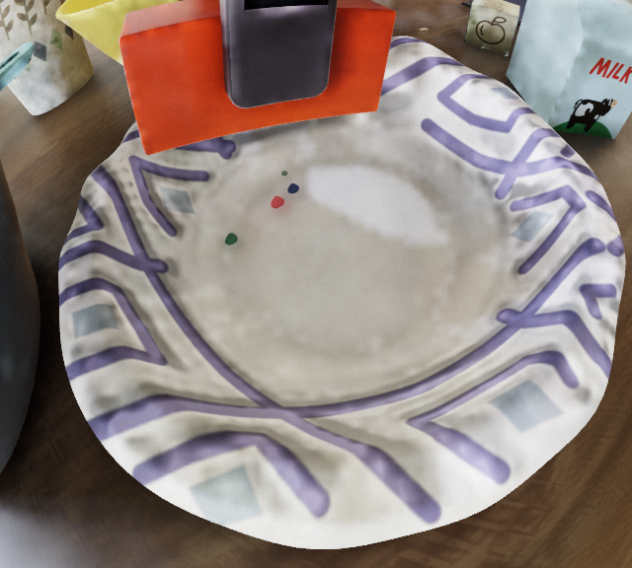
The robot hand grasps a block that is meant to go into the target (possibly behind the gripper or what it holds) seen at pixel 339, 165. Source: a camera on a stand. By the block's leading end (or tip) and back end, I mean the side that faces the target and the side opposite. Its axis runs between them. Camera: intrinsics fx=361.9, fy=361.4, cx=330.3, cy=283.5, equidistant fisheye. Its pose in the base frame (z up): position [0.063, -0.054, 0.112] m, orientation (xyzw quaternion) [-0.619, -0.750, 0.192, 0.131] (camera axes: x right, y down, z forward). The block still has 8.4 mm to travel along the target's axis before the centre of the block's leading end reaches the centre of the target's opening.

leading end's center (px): (254, 102)
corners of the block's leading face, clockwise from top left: (142, 105), (332, 72), (378, 112), (145, 157)
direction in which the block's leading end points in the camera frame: [-0.09, 0.57, 0.82]
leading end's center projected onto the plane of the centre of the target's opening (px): (259, 126)
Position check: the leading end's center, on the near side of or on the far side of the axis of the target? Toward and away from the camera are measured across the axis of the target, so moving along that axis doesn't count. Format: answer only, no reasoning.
far side
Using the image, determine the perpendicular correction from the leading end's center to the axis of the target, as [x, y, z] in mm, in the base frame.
[12.7, 25.0, 0.0]
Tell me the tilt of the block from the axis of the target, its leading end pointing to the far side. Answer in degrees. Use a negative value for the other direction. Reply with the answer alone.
-7.0
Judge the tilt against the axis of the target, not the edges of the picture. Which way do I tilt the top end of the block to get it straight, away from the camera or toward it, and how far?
Toward the camera, 7.0 degrees
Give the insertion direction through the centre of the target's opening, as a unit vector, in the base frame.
[0.00, 0.00, -1.00]
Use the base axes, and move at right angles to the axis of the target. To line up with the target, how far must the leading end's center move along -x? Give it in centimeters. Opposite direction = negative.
-1.3
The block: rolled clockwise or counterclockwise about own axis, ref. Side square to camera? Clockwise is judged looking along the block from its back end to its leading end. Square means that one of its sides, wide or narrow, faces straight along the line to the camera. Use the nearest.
counterclockwise
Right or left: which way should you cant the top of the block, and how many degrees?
Left, 8.8 degrees
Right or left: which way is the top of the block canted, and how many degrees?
Right, 8.8 degrees
